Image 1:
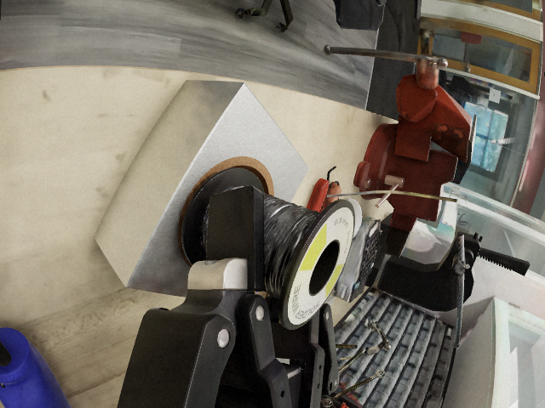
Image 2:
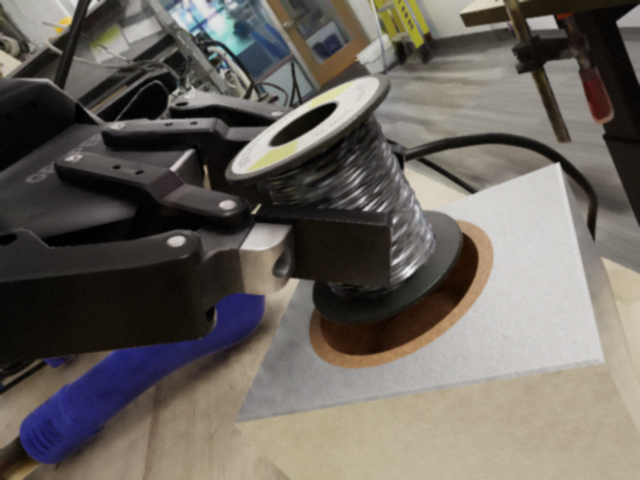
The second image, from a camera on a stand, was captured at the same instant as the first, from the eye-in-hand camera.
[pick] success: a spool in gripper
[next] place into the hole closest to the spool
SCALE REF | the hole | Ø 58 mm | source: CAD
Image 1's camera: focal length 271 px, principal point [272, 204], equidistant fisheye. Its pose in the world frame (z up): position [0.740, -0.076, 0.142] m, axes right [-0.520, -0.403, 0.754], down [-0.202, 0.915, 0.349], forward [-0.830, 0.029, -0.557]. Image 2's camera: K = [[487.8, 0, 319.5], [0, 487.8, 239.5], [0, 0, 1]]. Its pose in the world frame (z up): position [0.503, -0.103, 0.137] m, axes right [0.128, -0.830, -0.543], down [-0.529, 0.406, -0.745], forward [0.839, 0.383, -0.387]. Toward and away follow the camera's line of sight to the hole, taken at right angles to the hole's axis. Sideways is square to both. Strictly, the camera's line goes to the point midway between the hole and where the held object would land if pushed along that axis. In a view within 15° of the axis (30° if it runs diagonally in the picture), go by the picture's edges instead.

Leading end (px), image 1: [227, 221]
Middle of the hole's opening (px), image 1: [232, 218]
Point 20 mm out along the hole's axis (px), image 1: [260, 234]
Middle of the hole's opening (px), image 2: [393, 285]
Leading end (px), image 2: [384, 264]
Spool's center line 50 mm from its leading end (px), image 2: [310, 139]
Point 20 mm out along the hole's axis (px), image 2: [362, 240]
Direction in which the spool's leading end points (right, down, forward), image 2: [0.49, 0.76, 0.42]
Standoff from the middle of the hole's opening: 4 mm
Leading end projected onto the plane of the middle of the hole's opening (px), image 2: [390, 273]
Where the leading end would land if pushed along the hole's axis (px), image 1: [221, 218]

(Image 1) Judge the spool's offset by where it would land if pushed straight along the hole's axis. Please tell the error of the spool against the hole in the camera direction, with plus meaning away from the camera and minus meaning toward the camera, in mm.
-7 mm

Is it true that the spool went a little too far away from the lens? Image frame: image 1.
No

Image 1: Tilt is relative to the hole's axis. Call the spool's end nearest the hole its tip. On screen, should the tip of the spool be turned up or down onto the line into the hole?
up

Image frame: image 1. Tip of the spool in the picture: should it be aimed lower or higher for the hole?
higher
